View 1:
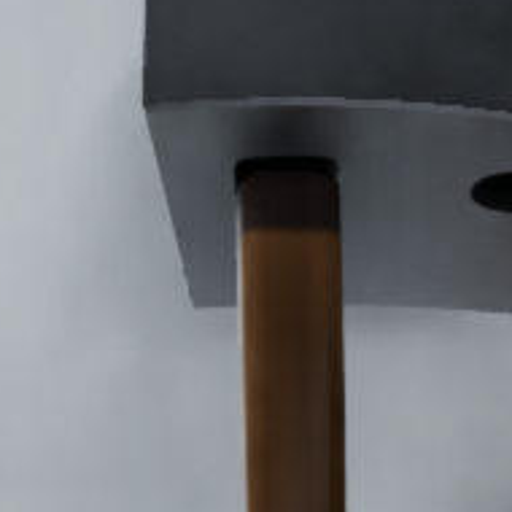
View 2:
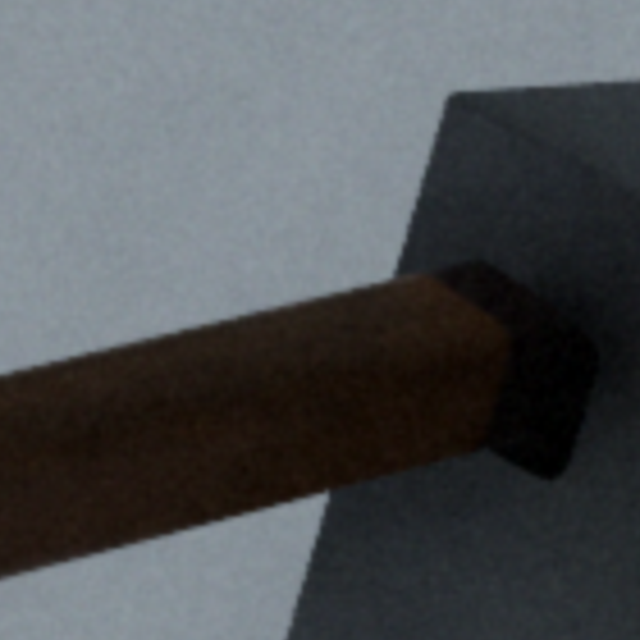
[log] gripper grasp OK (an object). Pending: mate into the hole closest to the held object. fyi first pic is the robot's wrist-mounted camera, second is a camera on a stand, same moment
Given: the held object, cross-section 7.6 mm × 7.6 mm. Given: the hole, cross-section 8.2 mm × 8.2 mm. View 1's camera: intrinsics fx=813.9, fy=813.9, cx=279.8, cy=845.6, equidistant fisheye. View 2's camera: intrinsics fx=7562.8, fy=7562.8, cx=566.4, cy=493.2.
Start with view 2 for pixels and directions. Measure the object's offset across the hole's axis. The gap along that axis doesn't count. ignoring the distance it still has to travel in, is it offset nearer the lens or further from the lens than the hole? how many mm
nearer the lens, 1 mm
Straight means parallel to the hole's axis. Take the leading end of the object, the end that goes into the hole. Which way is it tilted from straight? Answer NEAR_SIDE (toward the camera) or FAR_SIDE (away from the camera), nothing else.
NEAR_SIDE
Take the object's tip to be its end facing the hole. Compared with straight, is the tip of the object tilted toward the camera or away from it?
The tip is tilted 4° toward the camera.
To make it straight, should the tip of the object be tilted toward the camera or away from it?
The tip should be tilted 4° away from the camera.
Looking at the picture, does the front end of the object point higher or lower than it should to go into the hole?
higher
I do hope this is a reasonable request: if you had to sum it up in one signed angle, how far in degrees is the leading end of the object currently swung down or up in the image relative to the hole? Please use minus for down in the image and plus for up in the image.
+5°
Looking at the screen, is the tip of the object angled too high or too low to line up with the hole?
Too high
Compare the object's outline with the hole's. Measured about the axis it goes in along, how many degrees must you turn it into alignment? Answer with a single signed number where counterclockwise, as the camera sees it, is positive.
+5 degrees
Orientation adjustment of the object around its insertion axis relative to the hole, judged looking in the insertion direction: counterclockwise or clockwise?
counterclockwise
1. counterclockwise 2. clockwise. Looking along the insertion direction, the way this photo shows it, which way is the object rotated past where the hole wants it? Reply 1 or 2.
2
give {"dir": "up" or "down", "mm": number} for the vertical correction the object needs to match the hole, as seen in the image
{"dir": "down", "mm": 2}
